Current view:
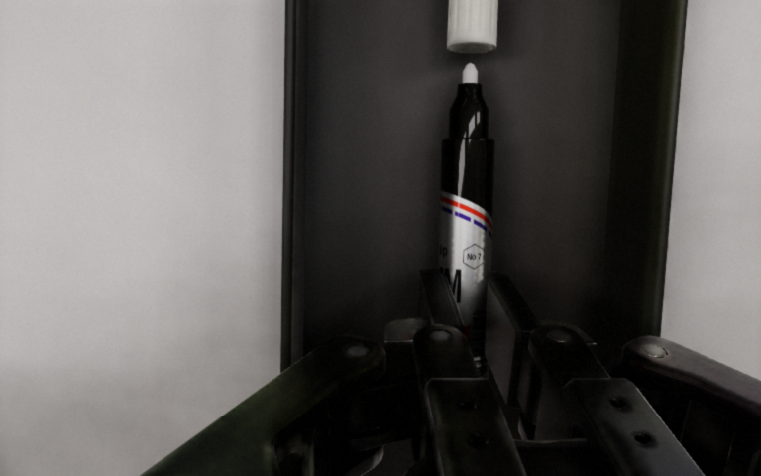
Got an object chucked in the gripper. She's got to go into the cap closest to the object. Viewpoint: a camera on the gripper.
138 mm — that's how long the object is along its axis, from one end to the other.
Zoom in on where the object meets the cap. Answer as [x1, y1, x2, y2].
[380, 20, 540, 180]
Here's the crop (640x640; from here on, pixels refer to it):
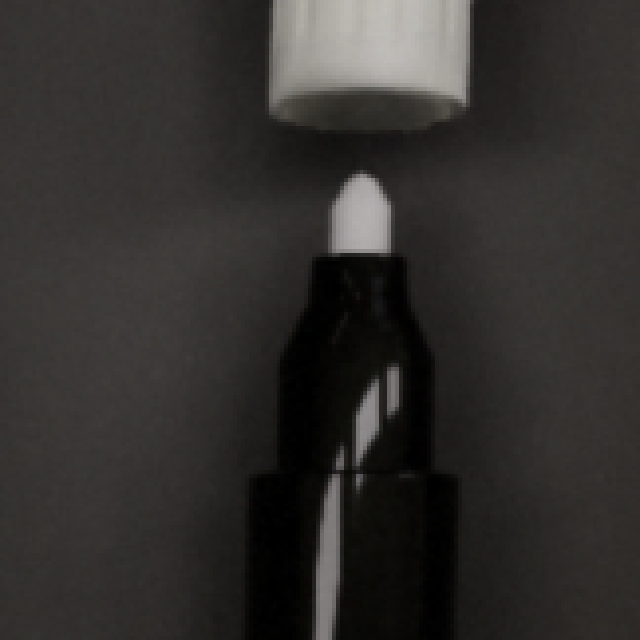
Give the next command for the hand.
It's lined up and straight, so guide it straight in.
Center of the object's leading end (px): (361, 172)
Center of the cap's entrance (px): (366, 113)
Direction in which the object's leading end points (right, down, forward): [0.01, -0.99, -0.10]
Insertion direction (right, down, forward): [0.02, -0.99, -0.10]
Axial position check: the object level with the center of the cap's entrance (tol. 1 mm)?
No
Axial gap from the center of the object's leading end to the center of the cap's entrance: 4 mm
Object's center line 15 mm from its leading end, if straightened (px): (353, 389)
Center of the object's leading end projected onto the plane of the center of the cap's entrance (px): (363, 118)
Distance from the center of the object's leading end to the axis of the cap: 2 mm
